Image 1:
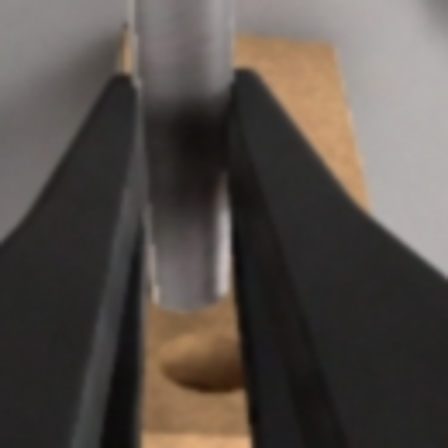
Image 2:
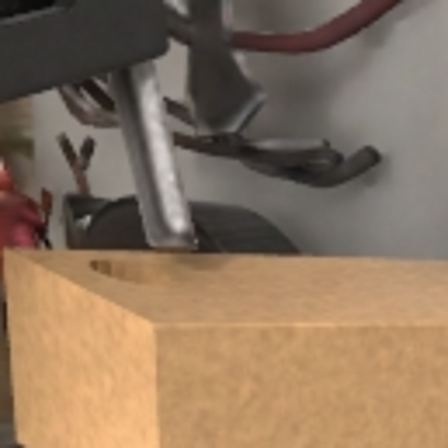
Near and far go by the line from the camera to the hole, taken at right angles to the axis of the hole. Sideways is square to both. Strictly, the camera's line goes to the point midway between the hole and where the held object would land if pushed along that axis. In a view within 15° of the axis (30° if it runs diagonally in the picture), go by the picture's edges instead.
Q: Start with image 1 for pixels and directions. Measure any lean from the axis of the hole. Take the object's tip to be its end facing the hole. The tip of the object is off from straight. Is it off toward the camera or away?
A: away
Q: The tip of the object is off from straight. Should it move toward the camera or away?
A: toward
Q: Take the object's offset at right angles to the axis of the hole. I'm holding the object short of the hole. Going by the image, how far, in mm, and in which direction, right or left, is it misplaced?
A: 6 mm, left
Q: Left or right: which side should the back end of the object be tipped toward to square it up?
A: Right
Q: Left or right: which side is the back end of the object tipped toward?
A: Left
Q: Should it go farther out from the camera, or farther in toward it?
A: Farther in toward the camera, 7 mm.
